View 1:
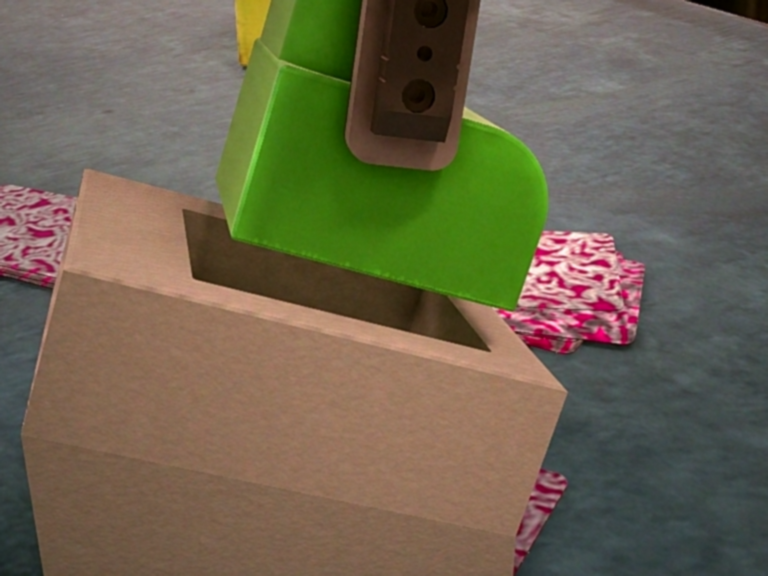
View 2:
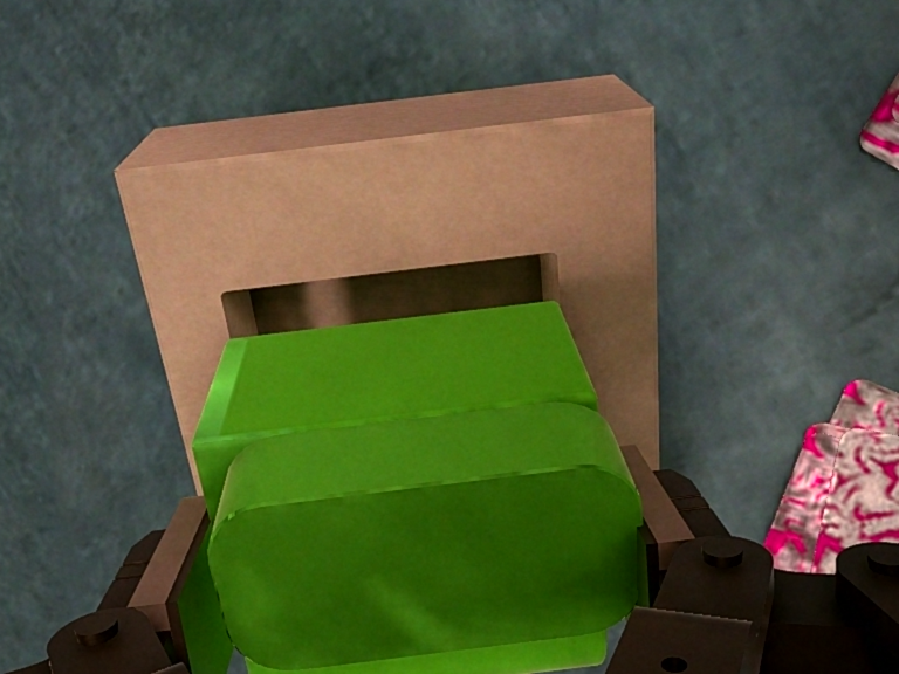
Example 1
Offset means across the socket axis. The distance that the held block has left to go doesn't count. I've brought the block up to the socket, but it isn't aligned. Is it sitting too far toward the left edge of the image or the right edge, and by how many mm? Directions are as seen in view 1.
The right edge, 3.9 mm
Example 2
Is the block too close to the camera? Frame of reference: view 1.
No.
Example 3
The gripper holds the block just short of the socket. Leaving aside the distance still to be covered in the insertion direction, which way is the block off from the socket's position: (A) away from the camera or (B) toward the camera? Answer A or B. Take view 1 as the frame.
A
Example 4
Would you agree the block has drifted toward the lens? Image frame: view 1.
No
